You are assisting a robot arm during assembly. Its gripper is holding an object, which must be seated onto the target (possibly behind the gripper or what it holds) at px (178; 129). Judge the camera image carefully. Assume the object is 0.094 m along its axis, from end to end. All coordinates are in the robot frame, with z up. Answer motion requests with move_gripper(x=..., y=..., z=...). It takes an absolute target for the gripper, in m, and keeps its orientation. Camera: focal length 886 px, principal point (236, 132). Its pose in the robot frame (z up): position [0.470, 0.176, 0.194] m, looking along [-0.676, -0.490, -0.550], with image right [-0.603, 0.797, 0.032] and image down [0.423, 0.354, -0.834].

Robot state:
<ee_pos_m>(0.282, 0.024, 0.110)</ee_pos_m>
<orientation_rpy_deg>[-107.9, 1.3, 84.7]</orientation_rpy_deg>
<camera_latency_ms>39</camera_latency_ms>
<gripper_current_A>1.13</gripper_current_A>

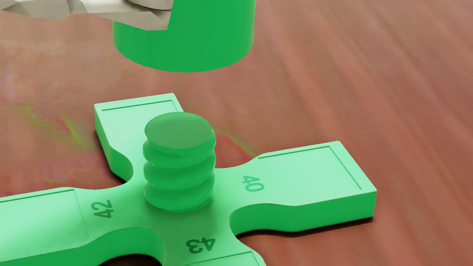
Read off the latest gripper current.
1.13 A
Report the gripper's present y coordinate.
0.024
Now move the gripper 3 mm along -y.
move_gripper(x=0.282, y=0.021, z=0.110)
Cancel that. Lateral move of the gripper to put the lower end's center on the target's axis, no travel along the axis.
move_gripper(x=0.284, y=0.024, z=0.110)
